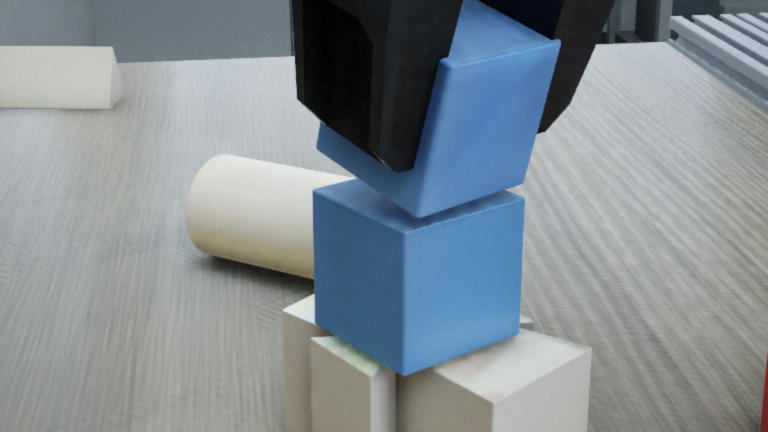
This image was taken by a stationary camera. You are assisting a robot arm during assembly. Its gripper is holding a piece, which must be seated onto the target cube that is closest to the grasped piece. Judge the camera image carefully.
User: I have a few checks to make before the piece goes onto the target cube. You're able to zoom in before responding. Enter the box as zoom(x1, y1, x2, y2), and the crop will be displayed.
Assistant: zoom(240, 0, 640, 400)
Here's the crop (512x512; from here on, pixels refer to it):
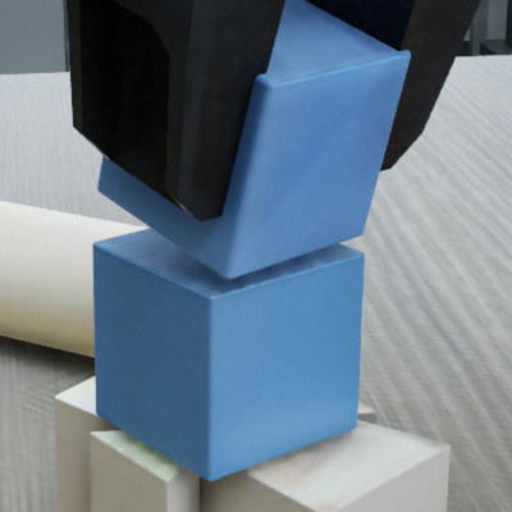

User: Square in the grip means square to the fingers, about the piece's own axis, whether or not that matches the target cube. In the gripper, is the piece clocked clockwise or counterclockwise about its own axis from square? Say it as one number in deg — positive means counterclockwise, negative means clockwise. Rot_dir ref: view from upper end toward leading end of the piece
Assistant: 1

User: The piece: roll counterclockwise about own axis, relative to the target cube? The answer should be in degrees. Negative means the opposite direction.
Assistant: 6

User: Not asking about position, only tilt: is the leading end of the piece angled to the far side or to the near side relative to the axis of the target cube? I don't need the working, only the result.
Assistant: far side

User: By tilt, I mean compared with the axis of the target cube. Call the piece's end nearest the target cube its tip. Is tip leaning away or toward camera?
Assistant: away

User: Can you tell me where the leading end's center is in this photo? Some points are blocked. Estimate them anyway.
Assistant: [230, 213]

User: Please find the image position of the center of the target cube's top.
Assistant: [227, 245]

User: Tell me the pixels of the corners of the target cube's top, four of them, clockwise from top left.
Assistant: [89, 242], [241, 203], [368, 249], [210, 296]

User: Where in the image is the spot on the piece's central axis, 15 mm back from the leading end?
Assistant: [249, 125]

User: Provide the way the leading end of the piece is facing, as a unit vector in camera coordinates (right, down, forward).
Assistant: [-0.18, 0.85, 0.50]

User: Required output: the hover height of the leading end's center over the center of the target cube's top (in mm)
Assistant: 5.1

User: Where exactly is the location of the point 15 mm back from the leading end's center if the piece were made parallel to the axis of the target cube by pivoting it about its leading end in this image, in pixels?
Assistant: [230, 118]

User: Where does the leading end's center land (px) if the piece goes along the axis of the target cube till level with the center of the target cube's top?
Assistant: [230, 245]

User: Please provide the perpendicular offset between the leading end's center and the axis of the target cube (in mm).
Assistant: 0.5
